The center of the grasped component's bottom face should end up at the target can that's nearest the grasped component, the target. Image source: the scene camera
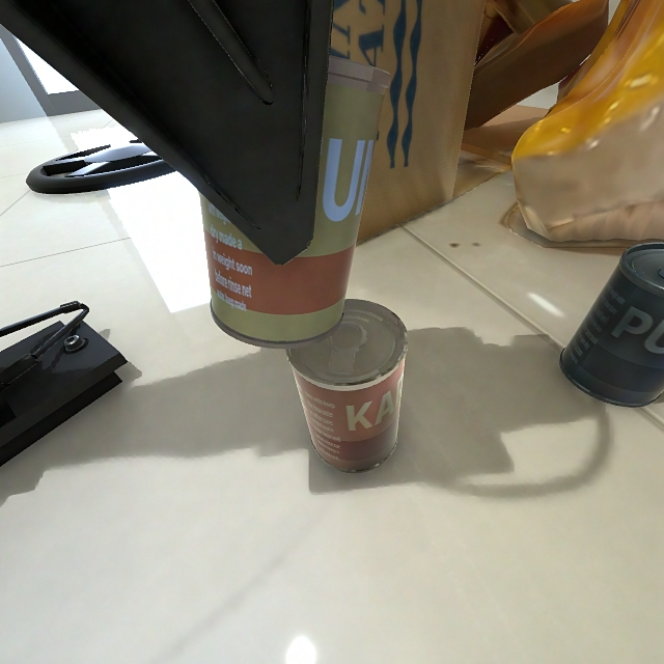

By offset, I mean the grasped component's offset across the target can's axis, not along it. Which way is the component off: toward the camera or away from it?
Away from the camera, 7 mm.

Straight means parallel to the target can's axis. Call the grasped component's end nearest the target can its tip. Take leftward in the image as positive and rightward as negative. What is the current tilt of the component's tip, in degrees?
14°

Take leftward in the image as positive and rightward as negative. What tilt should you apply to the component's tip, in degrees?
-14°

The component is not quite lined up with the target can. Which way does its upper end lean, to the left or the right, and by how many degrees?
To the right, 14°

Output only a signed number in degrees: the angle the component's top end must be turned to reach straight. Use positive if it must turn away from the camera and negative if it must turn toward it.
-3

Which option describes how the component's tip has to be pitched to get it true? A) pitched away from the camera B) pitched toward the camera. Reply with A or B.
A

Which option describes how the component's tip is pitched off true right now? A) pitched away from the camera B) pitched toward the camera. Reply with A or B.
B

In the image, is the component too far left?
Yes

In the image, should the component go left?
No

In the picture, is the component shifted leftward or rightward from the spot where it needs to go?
It's shifted leftward.
